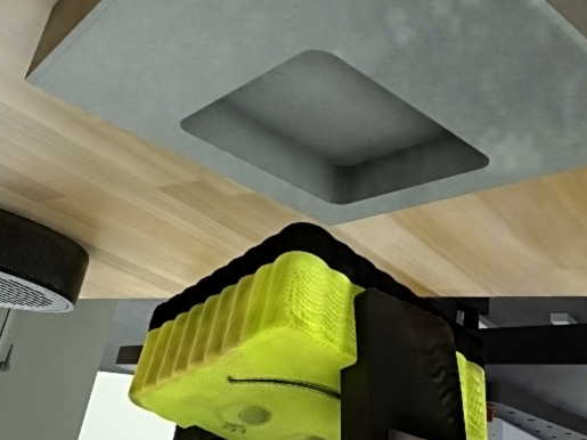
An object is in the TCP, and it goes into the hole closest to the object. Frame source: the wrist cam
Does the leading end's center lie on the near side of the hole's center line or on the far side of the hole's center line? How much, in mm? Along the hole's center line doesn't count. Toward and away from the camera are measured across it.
Near side, 2.3 mm

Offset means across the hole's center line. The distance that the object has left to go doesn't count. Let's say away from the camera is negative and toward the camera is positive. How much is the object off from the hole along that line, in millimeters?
+2.3 mm

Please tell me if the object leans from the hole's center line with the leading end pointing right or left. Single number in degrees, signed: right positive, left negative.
-1

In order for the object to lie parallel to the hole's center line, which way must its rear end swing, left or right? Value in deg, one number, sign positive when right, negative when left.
-1

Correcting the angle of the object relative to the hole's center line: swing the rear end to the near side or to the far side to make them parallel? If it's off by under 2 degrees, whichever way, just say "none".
Far side

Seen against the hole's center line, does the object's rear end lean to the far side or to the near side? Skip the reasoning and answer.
Near side

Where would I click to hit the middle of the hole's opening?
[328, 143]

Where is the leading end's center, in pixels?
[313, 327]

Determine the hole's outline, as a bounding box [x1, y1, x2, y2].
[171, 43, 499, 207]

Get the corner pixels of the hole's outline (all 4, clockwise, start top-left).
[171, 125], [317, 43], [499, 163], [336, 207]

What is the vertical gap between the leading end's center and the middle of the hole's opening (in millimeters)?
43.4 mm

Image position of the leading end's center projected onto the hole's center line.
[295, 326]

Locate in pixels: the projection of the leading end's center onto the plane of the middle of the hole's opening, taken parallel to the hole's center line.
[346, 141]
